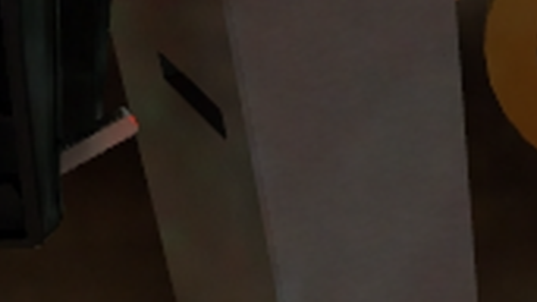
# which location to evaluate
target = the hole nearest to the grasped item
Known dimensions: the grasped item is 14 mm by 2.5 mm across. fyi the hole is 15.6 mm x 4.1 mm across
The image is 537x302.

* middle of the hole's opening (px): (190, 93)
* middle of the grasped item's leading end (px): (131, 117)
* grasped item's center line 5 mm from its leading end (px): (90, 140)
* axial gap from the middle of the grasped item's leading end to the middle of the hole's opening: 6.8 mm
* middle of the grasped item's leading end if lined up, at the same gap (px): (130, 115)
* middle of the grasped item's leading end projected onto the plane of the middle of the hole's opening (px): (191, 95)
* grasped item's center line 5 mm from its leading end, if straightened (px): (87, 133)

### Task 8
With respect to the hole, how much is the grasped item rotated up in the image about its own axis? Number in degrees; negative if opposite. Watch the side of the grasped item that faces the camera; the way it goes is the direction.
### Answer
8.6

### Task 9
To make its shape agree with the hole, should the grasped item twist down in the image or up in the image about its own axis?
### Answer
down

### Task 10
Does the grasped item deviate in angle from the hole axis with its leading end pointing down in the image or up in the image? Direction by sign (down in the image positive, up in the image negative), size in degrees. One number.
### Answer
-9.1

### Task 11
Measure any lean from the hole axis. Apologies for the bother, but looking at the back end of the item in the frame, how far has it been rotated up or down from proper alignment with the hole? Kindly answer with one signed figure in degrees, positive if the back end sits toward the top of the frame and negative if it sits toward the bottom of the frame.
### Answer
-9.1°

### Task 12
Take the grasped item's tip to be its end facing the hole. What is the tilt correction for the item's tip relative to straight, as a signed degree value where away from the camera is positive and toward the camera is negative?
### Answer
+10.6°

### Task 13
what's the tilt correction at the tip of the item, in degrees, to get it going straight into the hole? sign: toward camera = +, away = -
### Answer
-10.6°

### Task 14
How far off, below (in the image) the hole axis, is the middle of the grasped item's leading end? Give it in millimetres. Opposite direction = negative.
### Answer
0.3
